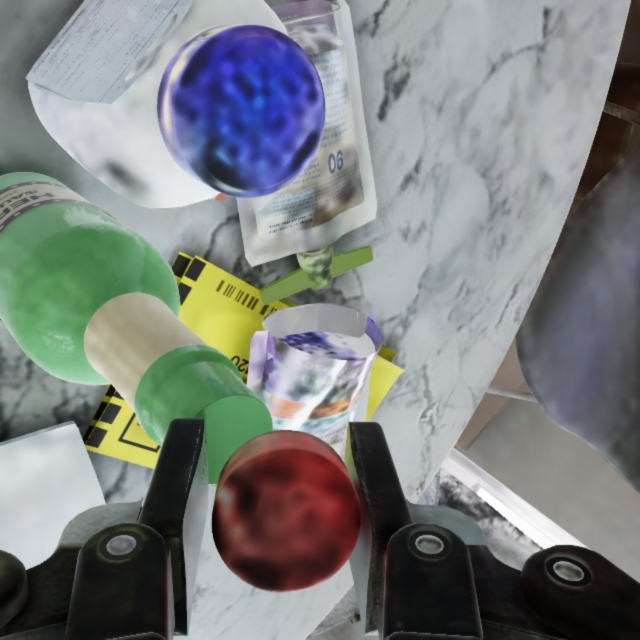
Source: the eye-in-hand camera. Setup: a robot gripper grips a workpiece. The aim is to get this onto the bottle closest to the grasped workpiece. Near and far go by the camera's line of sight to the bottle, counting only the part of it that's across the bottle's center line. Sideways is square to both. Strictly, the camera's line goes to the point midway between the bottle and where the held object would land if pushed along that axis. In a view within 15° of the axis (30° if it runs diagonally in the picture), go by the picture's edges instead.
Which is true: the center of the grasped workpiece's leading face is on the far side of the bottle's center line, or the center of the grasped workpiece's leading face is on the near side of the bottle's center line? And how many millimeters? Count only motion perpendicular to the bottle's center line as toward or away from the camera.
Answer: near side, 3 mm
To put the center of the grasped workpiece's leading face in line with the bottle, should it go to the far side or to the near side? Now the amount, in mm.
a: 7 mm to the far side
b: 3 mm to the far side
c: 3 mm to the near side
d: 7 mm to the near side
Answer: b
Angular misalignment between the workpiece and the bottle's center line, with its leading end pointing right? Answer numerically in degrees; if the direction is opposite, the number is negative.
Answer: +11.2
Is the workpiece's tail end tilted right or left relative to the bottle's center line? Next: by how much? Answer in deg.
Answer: left, 11.2 degrees
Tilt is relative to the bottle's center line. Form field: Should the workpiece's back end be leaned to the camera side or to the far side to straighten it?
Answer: The back end should be leaned 28.1° to the far side.
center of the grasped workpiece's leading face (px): (284, 496)
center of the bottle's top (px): (228, 440)
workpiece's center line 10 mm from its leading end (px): (287, 518)
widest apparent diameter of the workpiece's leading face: 137 px
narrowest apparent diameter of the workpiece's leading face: 130 px
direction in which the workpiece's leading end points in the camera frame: [-0.11, -0.12, 0.99]
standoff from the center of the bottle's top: 25 mm
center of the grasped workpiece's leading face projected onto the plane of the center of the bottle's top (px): (226, 429)
